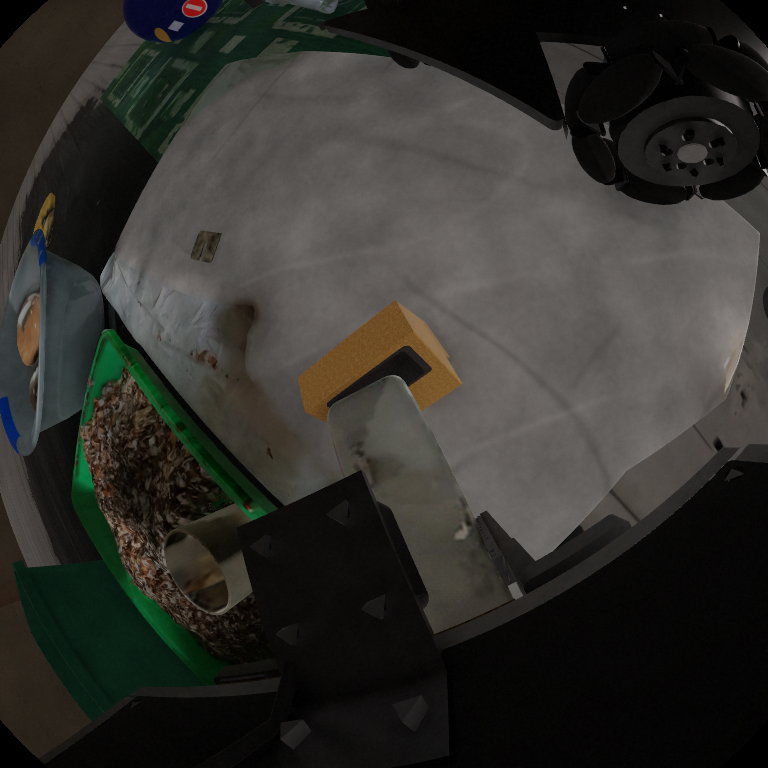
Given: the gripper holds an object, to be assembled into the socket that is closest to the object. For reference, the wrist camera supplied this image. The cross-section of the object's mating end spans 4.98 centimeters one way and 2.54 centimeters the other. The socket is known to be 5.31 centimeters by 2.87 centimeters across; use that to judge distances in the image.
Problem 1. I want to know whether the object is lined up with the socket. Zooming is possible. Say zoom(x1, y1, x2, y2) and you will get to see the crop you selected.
zoom(190, 240, 620, 670)
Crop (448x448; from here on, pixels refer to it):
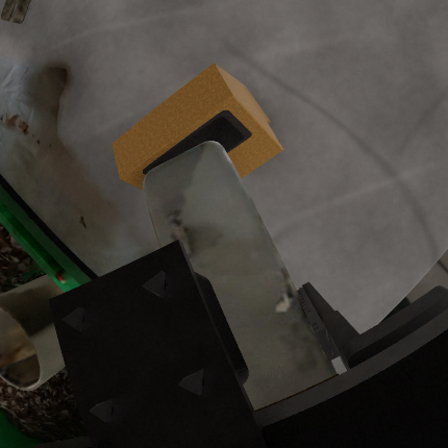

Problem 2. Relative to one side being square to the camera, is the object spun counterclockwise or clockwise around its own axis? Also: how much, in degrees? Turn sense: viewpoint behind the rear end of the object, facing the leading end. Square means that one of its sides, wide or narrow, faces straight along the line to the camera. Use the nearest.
9 degrees counterclockwise

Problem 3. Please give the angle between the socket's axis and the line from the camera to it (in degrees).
52

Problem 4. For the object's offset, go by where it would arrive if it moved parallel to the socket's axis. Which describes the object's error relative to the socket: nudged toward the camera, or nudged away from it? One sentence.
It's nudged away from the camera.

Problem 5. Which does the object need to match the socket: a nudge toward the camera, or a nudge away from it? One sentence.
It needs a nudge toward the camera.

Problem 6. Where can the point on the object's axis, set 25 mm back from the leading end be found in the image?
(198,200)

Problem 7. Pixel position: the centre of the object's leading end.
(184,165)

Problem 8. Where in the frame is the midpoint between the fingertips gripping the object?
(252,324)

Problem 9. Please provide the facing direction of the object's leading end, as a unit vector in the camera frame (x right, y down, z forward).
[-0.33, -0.72, 0.62]

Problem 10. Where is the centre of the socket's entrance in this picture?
(197,152)

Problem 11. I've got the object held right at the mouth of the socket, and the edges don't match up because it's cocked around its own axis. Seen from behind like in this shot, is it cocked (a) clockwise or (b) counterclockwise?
a

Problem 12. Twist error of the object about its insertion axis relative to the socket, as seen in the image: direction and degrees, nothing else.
clockwise 14°

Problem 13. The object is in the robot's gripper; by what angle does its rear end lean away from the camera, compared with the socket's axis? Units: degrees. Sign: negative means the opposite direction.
0

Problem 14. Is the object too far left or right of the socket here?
left

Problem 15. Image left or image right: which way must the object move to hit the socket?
Image right

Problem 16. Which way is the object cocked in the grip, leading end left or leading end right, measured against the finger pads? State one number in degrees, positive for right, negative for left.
1

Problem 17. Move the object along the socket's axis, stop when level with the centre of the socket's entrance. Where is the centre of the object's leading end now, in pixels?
(183,160)

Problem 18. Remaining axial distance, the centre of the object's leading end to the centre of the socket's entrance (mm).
3.8 mm
